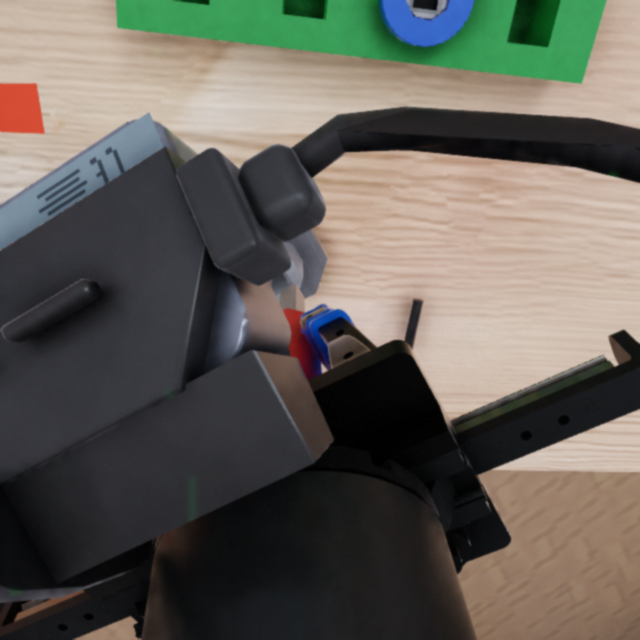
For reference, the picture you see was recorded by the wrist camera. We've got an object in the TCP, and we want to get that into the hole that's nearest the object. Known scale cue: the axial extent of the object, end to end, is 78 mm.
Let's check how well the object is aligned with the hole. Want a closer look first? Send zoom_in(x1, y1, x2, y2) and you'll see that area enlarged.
zoom_in(240, 240, 350, 350)
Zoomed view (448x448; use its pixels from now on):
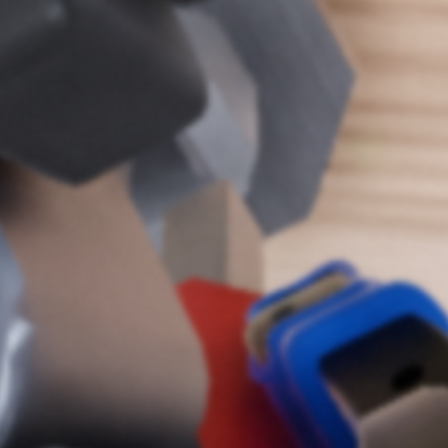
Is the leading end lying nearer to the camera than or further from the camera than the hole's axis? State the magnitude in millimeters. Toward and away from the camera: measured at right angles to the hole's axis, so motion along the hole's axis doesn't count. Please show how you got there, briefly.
Leading end at (213, 214), hole at (140, 166)
Gap along the axis ≈ 18.7 mm
Pushed straight in, it lands at (215, 143)
Its miss has a component of 28.4 px nearer to the camera
Scale that way ≈ 8.35 px/mm
Offset = 28.4 / 8.35 = 3.4 mm
Answer: 3.4 mm nearer
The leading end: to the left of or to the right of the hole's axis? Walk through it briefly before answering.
Leading end at (213, 214), hole at (140, 166)
Gap along the axis ≈ 18.7 mm
Pushed straight in, it lands at (215, 143)
Its miss has a component of 73.5 px to the right
Scale that way ≈ 9.09 px/mm
Offset = 73.5 / 9.09 = 8.1 mm
Answer: Right
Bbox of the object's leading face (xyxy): [166, 171, 261, 257]
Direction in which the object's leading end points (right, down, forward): [-0.03, -0.46, 0.89]
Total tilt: 0 deg
